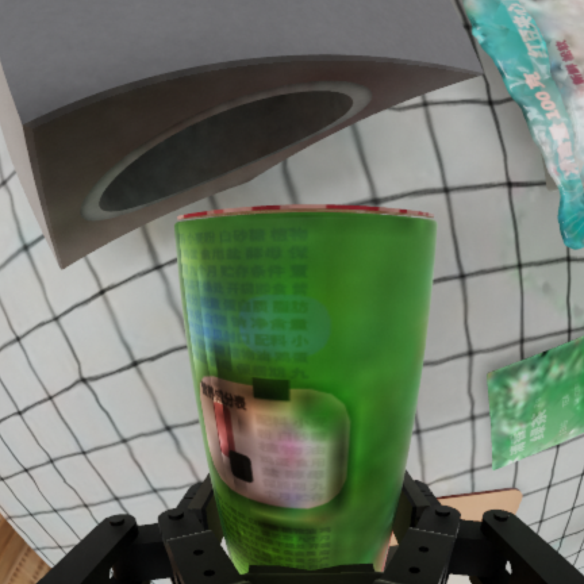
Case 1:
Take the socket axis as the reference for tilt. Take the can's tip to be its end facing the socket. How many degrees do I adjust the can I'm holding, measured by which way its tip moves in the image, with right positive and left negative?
-21°

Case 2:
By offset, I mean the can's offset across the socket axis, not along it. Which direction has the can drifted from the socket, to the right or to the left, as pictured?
It has drifted to the right.

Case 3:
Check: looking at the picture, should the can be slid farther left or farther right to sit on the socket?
Farther left
